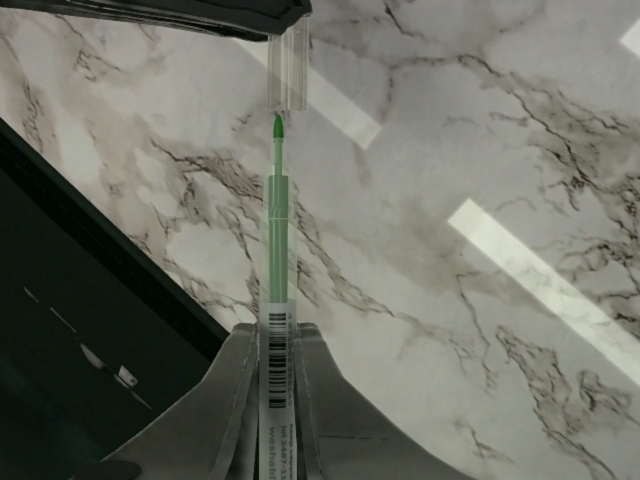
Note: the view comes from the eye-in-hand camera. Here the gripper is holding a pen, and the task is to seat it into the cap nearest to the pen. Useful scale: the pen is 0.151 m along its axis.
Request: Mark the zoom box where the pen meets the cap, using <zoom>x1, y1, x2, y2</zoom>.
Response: <zoom>200, 90, 340, 230</zoom>
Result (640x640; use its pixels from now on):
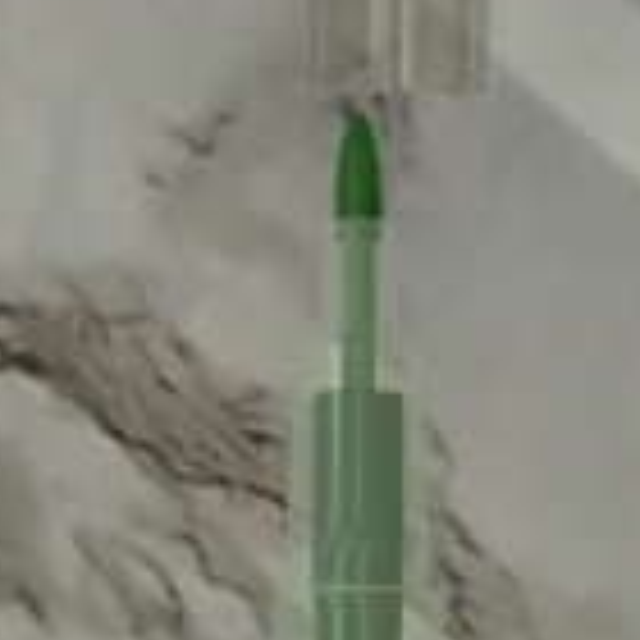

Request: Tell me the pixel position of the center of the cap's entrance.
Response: (396, 93)

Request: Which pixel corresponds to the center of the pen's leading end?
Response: (358, 111)

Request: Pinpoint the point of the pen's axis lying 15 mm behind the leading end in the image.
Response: (358, 377)

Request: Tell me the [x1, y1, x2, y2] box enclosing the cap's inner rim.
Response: [319, 90, 473, 95]

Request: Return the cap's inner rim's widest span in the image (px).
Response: 154

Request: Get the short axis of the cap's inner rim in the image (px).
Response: 3

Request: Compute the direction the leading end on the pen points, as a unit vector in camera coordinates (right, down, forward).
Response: [0.00, -1.00, -0.03]

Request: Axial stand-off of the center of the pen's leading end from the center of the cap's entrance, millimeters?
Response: 1.0 mm

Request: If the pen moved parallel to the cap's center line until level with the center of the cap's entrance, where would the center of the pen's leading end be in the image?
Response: (359, 92)

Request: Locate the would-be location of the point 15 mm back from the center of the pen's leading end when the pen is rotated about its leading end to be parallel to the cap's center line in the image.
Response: (355, 377)

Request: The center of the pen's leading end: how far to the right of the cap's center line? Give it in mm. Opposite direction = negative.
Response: -2.1

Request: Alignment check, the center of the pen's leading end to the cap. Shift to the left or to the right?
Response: right
